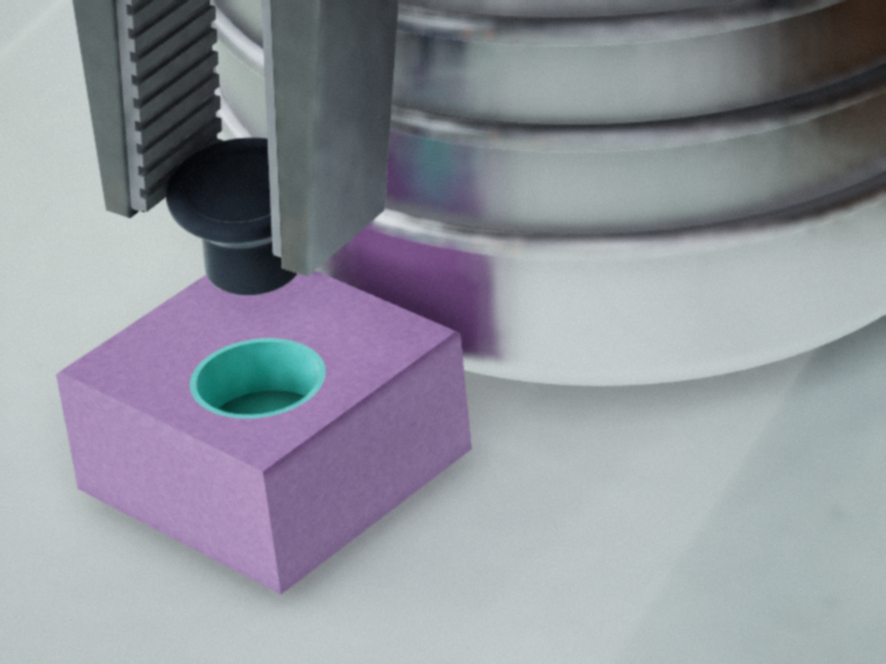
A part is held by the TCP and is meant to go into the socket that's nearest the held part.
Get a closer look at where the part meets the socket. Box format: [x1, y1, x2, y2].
[140, 100, 490, 450]
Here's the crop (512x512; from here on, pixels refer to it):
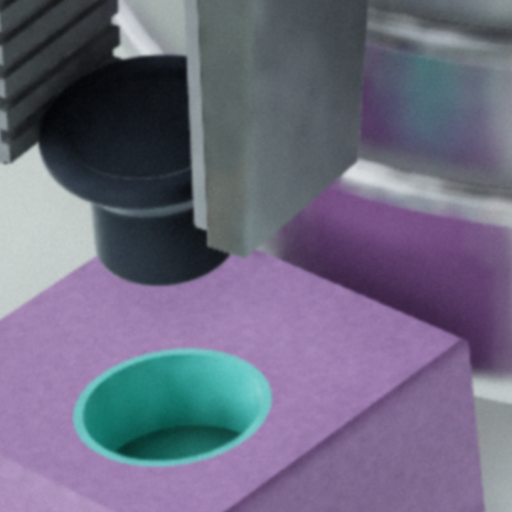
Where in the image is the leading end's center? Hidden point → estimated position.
(167, 239)
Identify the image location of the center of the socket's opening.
(172, 406)
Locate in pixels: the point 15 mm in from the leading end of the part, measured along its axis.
(151, 135)
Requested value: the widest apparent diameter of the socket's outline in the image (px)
181 px
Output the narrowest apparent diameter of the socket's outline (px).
104 px
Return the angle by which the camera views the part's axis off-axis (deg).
50 deg
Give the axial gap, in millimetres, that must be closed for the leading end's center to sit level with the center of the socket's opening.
22.2 mm
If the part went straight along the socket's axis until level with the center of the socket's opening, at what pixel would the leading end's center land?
(190, 400)
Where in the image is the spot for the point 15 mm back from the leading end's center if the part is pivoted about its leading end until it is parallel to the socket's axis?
(151, 126)
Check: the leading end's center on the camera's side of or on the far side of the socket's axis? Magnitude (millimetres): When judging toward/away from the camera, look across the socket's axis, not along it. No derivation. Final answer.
Far side, 0.6 mm
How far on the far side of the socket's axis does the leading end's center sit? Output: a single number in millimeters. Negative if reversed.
0.6
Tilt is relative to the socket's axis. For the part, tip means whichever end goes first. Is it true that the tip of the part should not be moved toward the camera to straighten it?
No
